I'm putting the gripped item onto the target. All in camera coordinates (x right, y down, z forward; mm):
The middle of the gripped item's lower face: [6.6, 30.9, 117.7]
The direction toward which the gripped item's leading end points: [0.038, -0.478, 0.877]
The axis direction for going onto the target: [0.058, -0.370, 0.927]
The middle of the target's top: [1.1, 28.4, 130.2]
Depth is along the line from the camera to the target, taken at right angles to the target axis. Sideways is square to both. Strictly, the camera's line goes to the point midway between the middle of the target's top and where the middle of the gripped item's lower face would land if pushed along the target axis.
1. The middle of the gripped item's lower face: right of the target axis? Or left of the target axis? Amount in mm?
Right, 6.2 mm
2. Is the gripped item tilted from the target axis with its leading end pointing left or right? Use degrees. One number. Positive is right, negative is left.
-1
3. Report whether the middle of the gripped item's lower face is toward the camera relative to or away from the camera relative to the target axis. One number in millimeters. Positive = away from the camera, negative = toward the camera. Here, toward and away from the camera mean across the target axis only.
-2.4
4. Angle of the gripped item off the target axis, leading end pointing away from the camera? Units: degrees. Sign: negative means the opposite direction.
-7
